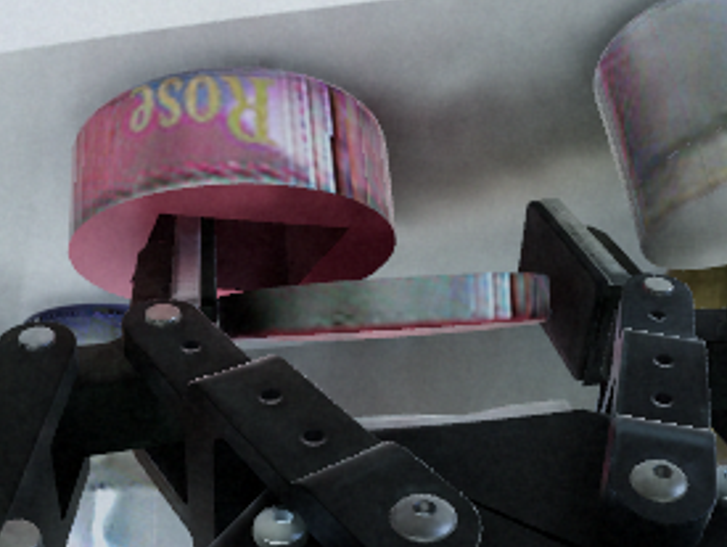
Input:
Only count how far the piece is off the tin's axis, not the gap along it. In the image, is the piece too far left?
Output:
No
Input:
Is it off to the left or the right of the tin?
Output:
right
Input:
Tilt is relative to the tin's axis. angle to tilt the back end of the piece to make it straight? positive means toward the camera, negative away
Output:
+15°
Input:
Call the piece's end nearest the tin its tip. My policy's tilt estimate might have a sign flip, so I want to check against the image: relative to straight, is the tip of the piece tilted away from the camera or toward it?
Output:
The tip is tilted toward the camera.
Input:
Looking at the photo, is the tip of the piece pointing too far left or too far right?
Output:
It's pointing too far right.
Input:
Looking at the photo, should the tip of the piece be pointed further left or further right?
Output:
It should be pointed further left.
